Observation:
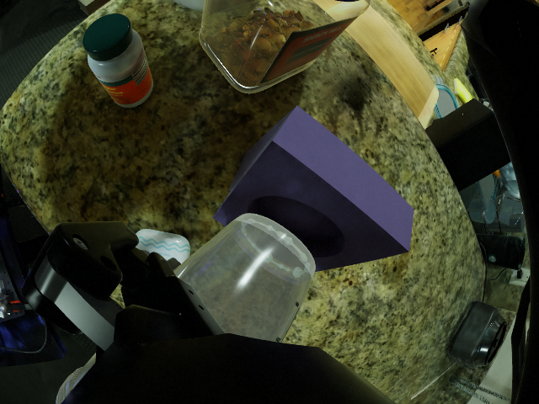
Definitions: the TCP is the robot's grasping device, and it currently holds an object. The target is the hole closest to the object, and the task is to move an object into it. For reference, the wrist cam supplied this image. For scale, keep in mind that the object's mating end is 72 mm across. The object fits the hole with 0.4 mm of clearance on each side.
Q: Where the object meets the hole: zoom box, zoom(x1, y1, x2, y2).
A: zoom(110, 140, 340, 370)
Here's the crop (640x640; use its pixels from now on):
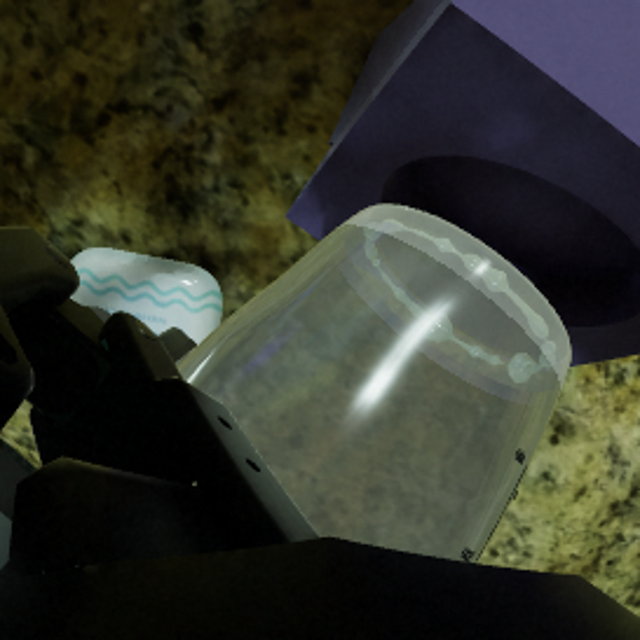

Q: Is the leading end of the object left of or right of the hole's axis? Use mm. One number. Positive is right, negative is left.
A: -6.8

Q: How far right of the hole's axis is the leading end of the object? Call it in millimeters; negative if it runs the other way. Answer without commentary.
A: -6.8

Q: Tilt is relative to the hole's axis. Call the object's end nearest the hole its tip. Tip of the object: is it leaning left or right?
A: Right.

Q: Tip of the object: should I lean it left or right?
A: Left.

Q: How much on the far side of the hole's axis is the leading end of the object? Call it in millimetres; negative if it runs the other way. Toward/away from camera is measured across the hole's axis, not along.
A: 10.7
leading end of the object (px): [465, 288]
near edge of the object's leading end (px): [486, 238]
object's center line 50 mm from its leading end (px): [346, 441]
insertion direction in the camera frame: [0.42, -0.75, 0.51]
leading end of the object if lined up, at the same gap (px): [497, 284]
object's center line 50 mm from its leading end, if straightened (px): [379, 461]
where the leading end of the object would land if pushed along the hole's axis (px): [479, 259]
